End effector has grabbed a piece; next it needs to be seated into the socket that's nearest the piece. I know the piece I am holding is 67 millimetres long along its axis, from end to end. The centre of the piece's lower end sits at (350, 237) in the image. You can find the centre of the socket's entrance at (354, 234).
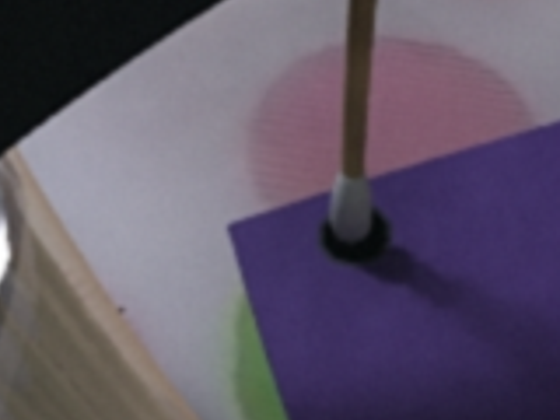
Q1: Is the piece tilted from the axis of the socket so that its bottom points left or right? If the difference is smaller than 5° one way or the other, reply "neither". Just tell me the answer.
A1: Left

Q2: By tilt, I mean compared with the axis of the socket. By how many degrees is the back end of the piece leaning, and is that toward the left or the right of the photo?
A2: 7°, toward the right.

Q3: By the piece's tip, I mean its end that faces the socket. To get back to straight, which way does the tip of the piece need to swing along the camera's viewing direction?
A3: Away from the camera

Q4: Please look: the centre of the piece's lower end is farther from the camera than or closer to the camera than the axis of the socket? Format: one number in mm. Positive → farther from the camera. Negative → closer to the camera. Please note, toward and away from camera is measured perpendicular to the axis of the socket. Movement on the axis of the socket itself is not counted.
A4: -0.6

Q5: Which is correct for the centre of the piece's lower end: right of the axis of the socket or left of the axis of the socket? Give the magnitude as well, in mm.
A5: 0.5 mm left
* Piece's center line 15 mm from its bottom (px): (354, 127)
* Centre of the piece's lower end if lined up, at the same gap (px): (354, 231)
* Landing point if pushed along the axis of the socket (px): (351, 240)
